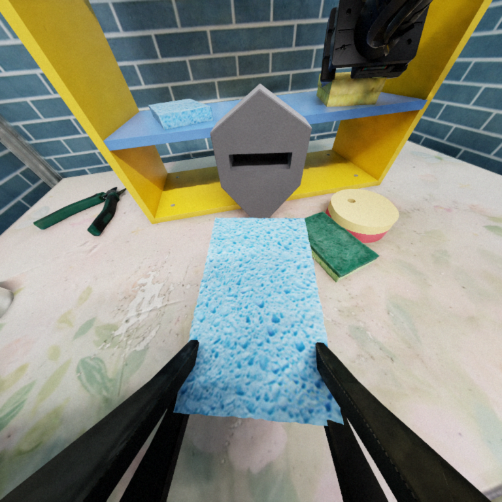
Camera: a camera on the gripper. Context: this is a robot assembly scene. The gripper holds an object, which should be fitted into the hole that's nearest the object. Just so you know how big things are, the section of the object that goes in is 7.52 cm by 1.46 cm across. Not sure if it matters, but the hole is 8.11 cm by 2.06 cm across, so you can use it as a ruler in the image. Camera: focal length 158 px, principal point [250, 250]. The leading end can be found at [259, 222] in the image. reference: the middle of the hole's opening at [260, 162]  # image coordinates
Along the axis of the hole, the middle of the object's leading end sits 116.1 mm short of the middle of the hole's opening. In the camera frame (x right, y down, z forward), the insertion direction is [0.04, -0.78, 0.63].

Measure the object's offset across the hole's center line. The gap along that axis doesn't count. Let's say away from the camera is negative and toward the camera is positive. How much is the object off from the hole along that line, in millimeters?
-3.1 mm

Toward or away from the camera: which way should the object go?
Toward the camera

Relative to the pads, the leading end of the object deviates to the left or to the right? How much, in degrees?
Right, 1°

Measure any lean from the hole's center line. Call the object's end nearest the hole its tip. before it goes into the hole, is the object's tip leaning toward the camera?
yes

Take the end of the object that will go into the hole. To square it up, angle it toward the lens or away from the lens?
Away from the lens

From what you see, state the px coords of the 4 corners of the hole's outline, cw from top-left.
[228, 154], [292, 152], [290, 169], [230, 171]

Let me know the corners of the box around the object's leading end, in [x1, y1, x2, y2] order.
[214, 216, 304, 228]

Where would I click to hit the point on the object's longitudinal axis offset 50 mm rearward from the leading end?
[258, 276]

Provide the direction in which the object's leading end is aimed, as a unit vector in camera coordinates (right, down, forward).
[0.04, -0.85, 0.53]

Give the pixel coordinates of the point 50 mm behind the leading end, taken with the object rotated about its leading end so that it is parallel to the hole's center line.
[258, 272]

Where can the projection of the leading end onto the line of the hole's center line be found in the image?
[259, 220]
